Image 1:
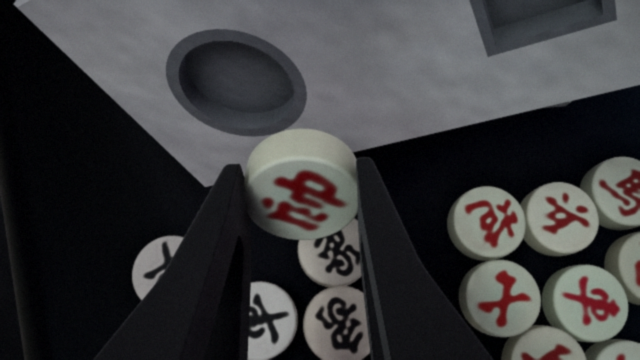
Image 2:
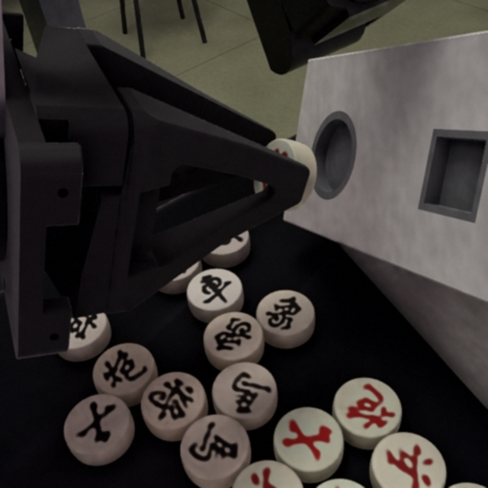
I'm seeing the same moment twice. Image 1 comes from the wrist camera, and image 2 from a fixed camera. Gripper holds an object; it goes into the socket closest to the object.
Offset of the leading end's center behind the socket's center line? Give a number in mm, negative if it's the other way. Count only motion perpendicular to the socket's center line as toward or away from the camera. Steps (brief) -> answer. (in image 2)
Image 2: leading end at (294, 177), socket at (331, 155)
Image 1: leading end at (302, 171), socket at (236, 88)
Let g be the gap along the axis, d the offset away from image 2's camera, and s the offset downward in image 2
s ≈ 10.8 mm
In image 2 it looks 12.5 mm out along the axis: 0.87 g + 0.5 d - 0.01 s = 12.5
In image 1 it looks 20.4 mm across the axis (right is positive): -0.66 d + 0.75 s = 20.4
Solving: g = 25.2 mm, d = -18.6 mm
Final answer: -18.6

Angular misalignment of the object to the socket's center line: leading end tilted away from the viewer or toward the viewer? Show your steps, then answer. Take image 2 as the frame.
If it were straight, the object would be seen about 63° from end-on
It's seen about 52° from end-on
Its tail end leans 63 - 52 = 11° toward the viewer, so its leading end points away from the viewer
Final answer: away

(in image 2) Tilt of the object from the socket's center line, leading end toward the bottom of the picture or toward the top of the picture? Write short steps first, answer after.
Leading end at (294, 177)
10 mm back along its center line: (274, 172)
If it were straight, that would be at (271, 174)
The difference has a component of 2.4 px toward the top of the picture
At about 2.67 px/mm, that's 2.4 / 2.67 = 0.9 mm
Its tail end leans asin(0.9 / 10) = 5° that way, so its leading end points toward the bottom of the picture
Final answer: down

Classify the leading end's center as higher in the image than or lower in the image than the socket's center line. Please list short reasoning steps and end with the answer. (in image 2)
Leading end at (294, 177), socket at (331, 155)
Gap along the axis ≈ 25.3 mm
Pushed straight in, it lands at (350, 184)
Its miss has a component of 26.3 px toward the bottom of the picture
Scale that way ≈ 2.44 px/mm
Offset = 26.3 / 2.44 = 10.8 mm
Final answer: lower
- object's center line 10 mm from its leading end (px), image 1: (302, 201)
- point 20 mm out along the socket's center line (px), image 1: (218, 144)
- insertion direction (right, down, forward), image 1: [0.12, -0.79, 0.60]
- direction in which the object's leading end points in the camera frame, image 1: [-0.01, -0.68, 0.73]
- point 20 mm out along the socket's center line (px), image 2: (290, 149)
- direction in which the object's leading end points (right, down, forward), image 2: [0.82, 0.12, 0.57]
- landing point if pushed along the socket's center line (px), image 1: (316, 96)

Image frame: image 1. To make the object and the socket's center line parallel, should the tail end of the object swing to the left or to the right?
left
